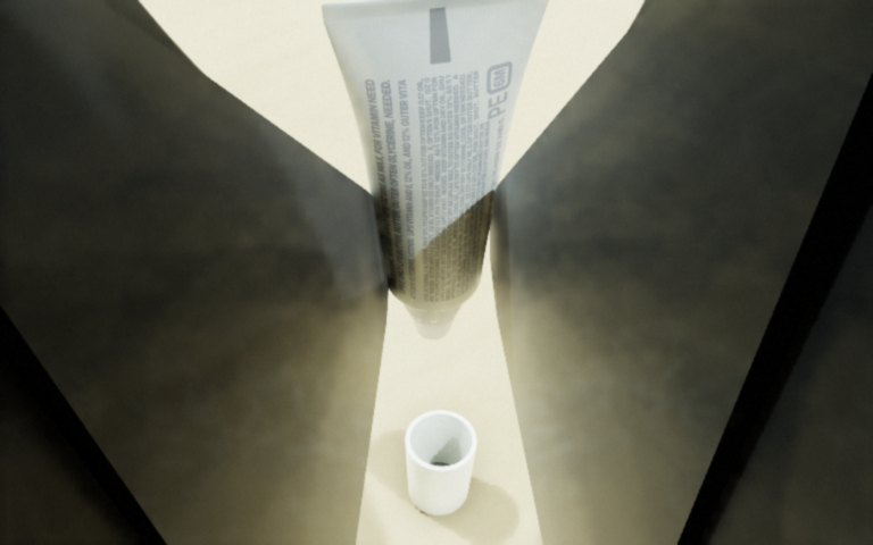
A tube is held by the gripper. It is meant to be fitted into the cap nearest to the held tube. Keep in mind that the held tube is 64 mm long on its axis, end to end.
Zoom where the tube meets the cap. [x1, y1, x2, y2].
[190, 150, 580, 540]
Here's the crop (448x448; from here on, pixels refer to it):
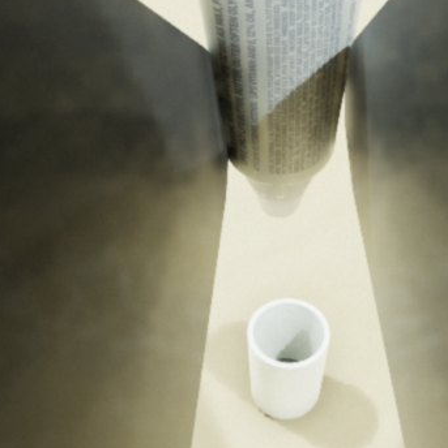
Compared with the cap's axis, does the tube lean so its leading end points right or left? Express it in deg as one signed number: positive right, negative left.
+1
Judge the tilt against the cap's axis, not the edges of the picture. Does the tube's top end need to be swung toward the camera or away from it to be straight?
The top end needs to be swung away from the camera.
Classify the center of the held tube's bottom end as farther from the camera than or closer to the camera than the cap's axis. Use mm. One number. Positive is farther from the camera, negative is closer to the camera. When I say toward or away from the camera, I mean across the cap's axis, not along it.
+2.8
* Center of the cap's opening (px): [288, 331]
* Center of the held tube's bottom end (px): [279, 201]
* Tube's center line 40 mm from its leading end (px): [282, 13]
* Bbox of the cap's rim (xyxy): [253, 303, 324, 362]
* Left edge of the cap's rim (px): [253, 329]
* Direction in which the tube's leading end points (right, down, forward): [-0.01, 0.61, 0.79]
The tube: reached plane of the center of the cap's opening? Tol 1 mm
No
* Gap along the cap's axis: 30.7 mm
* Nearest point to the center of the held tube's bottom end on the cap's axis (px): [297, 215]
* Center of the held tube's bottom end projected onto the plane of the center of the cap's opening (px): [273, 318]
